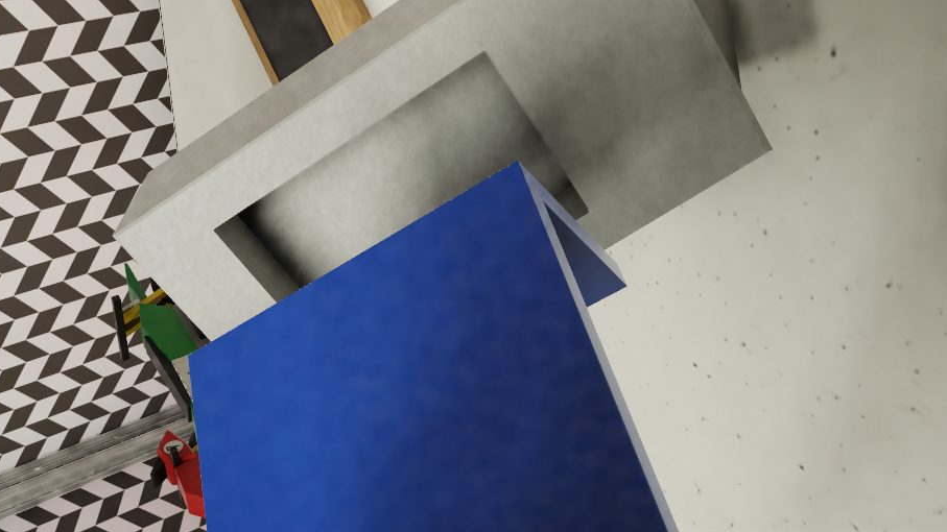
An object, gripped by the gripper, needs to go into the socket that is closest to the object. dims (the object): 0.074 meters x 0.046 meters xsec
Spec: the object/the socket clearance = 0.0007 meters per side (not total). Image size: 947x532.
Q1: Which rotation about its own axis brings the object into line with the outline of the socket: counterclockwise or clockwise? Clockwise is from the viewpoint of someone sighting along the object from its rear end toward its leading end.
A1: clockwise
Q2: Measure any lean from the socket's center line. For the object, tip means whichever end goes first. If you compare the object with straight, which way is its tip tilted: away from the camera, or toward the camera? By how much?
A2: Toward the camera, 28 degrees
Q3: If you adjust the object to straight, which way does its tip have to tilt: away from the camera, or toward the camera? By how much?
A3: Away from the camera, 28 degrees
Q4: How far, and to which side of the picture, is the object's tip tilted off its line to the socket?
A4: 10° to the left
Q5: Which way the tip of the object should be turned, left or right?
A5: It should be turned to the right.
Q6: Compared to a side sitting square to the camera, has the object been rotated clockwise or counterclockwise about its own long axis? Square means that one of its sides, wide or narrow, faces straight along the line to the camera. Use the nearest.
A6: counterclockwise
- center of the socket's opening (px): (403, 220)
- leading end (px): (409, 307)
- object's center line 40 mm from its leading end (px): (462, 498)
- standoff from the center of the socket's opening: 40 mm
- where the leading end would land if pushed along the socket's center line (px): (403, 221)
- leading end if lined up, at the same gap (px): (409, 306)
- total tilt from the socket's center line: 29°
